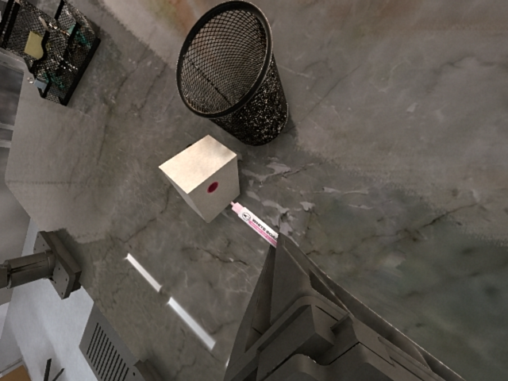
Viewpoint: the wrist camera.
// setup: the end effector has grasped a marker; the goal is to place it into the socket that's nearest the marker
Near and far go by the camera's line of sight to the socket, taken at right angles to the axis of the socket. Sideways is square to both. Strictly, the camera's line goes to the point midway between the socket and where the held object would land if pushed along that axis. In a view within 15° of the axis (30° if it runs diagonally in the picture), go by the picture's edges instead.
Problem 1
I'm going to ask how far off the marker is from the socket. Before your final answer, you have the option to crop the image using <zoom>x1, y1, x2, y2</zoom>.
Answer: <zoom>180, 150, 280, 250</zoom>
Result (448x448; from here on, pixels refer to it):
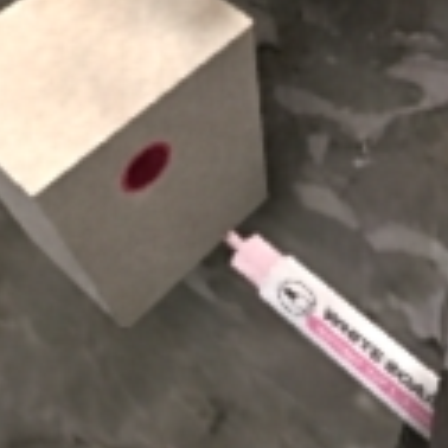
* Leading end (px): [224, 232]
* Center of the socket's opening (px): [146, 167]
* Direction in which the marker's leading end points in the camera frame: [-0.76, -0.58, 0.29]
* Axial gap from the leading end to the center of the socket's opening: 25.2 mm
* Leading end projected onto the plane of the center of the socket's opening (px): [144, 164]
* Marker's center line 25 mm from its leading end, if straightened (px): [313, 308]
